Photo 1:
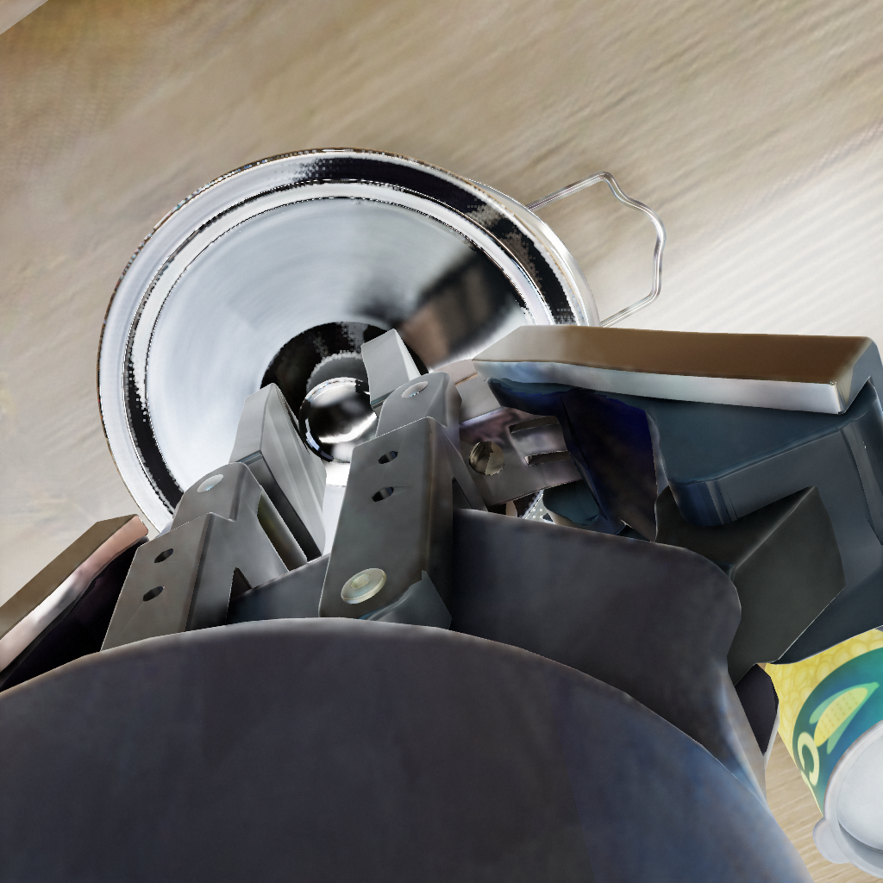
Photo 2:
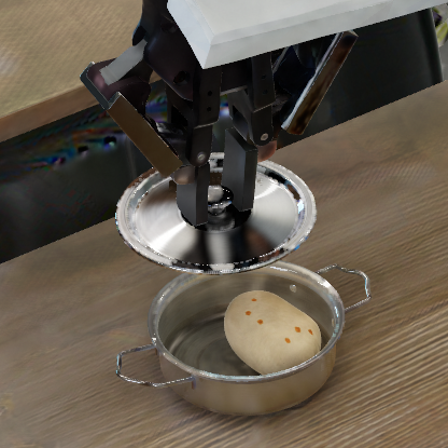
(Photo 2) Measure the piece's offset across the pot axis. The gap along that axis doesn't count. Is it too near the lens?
No

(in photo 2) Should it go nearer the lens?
Yes

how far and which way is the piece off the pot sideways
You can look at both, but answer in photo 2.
13 mm left
